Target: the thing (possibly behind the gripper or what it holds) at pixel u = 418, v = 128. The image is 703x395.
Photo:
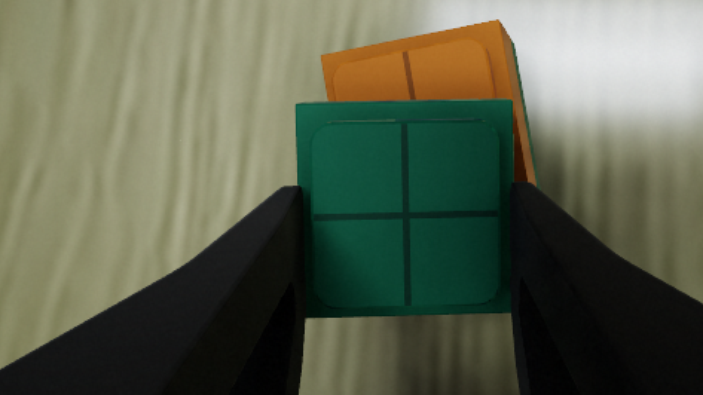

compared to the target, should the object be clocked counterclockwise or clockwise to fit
counterclockwise

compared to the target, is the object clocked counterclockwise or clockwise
clockwise

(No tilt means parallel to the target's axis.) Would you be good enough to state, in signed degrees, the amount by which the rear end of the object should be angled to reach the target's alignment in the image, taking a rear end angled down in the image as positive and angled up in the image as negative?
-5.5°

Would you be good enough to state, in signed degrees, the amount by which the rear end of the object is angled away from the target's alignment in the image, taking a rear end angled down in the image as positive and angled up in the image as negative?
+5.5°

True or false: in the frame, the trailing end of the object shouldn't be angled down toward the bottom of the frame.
True

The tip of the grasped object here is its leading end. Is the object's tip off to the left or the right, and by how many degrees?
The left, 11.7°

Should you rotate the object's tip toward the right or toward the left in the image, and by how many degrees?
Toward the right, 11.7°

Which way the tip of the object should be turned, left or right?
It should be turned to the right.

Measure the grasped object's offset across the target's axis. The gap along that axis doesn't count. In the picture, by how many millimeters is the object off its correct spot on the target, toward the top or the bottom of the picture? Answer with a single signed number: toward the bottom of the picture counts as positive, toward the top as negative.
+11.6 mm
